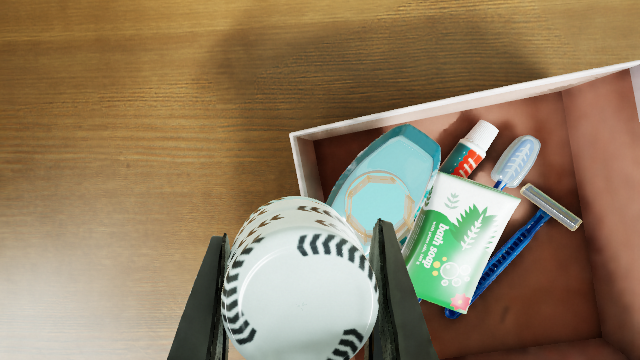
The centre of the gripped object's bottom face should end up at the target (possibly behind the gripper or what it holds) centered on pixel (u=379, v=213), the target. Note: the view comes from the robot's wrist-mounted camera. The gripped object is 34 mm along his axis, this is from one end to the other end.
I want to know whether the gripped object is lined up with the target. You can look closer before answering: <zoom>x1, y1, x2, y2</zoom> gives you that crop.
<zoom>130, 20, 470, 360</zoom>
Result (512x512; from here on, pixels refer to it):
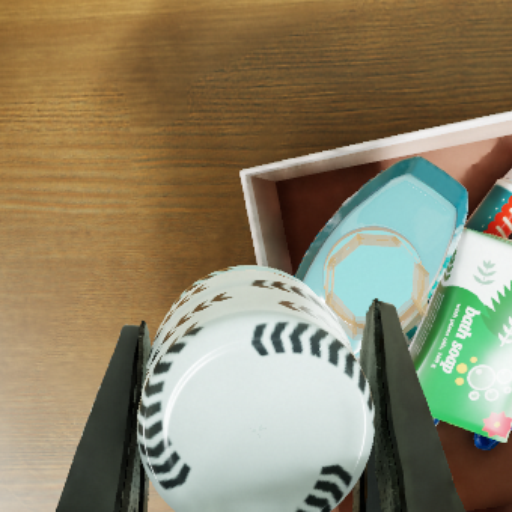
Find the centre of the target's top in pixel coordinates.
[376, 291]
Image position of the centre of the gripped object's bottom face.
[248, 353]
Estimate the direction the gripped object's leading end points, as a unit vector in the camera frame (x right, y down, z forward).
[-0.10, -0.12, 0.99]
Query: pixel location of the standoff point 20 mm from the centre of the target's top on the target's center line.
[379, 305]
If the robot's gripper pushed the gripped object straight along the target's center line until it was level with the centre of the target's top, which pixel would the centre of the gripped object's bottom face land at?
[276, 311]
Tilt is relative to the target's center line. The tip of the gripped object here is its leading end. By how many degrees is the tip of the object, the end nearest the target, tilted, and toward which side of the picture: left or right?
12° to the left
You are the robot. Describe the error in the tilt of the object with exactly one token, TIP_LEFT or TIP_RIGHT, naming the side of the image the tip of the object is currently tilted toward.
TIP_LEFT
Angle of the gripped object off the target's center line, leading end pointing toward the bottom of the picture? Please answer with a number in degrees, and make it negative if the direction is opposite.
-3
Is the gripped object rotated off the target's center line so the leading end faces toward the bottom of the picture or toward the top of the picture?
Up
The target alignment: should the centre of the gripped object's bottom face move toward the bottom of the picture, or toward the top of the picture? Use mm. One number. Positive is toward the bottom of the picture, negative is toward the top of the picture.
-5.4
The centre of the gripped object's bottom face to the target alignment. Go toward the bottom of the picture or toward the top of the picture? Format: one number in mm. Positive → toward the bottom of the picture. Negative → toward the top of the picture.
-5.4
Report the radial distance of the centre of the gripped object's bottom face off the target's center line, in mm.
24.8
